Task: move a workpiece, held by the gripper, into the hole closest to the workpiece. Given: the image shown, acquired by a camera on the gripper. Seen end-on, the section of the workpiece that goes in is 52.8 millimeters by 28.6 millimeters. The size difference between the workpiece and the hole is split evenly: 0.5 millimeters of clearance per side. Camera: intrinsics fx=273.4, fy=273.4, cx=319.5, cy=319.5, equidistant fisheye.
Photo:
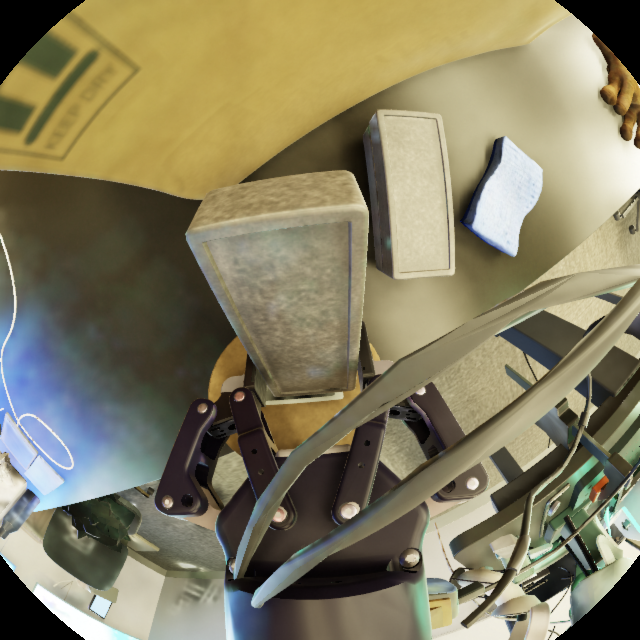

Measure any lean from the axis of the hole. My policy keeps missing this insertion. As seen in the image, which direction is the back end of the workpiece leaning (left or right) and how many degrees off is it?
Left, 1.9 degrees

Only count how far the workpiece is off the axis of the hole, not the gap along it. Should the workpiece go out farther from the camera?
Yes

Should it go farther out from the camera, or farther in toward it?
Farther out from the camera, 3.4 mm.

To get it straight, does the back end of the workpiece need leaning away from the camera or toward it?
Away from the camera

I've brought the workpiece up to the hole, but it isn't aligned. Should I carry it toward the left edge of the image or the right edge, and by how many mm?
The left edge, 13.7 mm

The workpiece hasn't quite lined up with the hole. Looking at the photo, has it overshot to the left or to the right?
It has overshot to the right.

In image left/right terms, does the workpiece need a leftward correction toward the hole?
Yes
